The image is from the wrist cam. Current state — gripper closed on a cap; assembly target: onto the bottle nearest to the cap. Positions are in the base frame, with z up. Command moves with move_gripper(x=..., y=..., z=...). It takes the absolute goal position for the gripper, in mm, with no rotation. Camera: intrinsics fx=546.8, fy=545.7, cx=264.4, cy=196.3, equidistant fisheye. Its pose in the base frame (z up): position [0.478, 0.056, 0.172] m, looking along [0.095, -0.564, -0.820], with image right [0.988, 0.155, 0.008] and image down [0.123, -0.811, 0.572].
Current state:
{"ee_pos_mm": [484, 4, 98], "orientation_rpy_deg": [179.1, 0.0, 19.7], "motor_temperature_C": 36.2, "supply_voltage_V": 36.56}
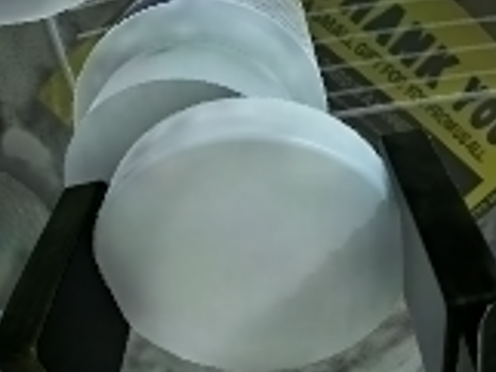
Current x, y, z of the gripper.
[484, 4, 98]

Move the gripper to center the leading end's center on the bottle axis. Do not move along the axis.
move_gripper(x=472, y=6, z=98)

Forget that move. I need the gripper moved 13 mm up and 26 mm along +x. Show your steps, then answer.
Now at [484, 4, 98]
Move by [26, 0, 13]
x: 484 + 26 = 510
y: 4 + 0 = 4
z: 98 + 13 = 111
=> move_gripper(x=510, y=4, z=111)
